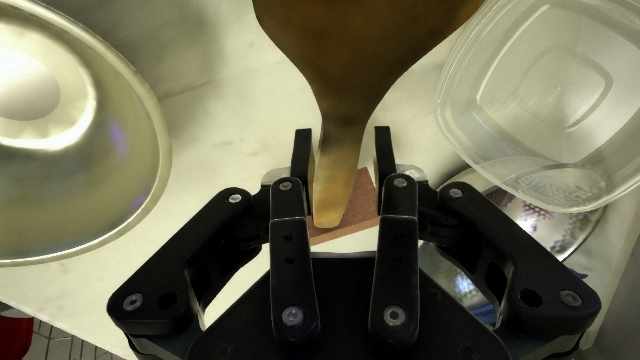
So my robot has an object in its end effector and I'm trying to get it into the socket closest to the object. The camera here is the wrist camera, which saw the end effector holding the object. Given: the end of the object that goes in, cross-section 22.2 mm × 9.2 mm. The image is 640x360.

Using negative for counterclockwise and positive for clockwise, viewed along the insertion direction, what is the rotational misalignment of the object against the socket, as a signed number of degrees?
+15°
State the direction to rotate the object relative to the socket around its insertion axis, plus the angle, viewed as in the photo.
counterclockwise, 15°
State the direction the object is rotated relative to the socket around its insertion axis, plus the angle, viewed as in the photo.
clockwise, 15°
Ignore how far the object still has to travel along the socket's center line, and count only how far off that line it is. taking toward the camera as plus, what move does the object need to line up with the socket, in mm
-7.1 mm
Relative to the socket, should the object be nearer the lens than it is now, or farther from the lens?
Farther
